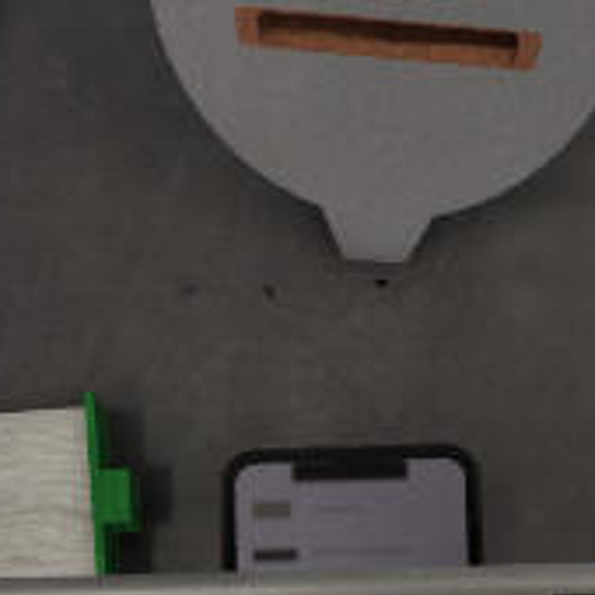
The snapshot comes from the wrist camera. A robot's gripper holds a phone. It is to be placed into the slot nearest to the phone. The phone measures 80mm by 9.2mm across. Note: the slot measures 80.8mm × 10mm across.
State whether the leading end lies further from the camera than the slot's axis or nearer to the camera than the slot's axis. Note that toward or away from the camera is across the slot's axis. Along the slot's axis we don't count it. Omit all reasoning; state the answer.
further

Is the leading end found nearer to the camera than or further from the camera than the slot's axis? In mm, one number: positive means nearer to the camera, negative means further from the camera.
-5

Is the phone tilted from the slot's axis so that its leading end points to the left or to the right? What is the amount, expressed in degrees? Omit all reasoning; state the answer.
left, 7 degrees

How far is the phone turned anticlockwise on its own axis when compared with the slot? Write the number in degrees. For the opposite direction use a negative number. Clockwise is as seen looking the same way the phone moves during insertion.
+1

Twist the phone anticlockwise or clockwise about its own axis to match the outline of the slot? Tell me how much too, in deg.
clockwise, 1 degree

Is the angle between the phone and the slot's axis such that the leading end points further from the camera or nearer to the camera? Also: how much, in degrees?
further, 1 degree

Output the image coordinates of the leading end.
[349, 448]

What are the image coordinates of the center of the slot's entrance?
[387, 39]

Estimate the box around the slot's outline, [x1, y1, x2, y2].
[258, 12, 519, 65]

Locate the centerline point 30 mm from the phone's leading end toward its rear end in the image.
[351, 544]

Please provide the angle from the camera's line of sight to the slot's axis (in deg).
43 degrees

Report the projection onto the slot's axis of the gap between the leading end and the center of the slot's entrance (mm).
127 mm

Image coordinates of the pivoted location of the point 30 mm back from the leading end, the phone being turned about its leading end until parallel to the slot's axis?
[340, 544]

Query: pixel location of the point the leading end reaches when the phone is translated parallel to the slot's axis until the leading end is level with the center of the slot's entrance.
[385, 54]

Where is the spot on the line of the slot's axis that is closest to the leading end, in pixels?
[350, 442]
